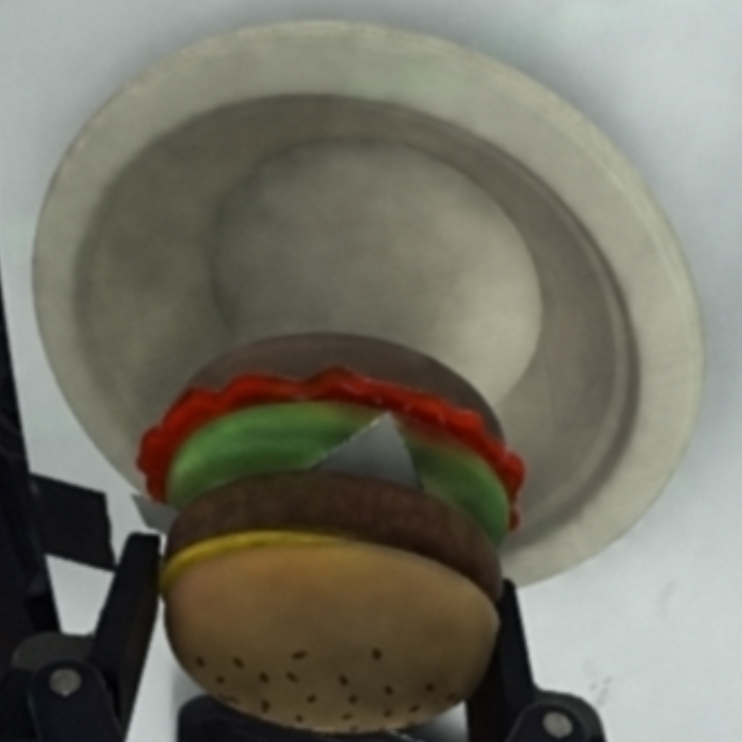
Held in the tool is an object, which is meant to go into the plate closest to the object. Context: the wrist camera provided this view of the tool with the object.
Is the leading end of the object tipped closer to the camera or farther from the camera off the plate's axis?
closer

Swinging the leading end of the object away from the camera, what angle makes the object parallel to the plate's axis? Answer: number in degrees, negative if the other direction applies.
+9

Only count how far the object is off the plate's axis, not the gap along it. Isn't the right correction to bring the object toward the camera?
Yes

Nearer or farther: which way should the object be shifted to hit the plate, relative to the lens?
Nearer
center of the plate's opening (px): (346, 376)
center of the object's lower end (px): (336, 437)
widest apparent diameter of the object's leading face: 318 px
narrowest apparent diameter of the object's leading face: 191 px
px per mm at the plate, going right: 4.4
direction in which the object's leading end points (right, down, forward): [0.10, -0.86, 0.50]
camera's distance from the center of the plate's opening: 19.1 cm
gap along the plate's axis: 11.5 mm
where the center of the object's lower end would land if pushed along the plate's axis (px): (349, 406)
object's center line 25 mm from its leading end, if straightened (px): (304, 515)
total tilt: 16°
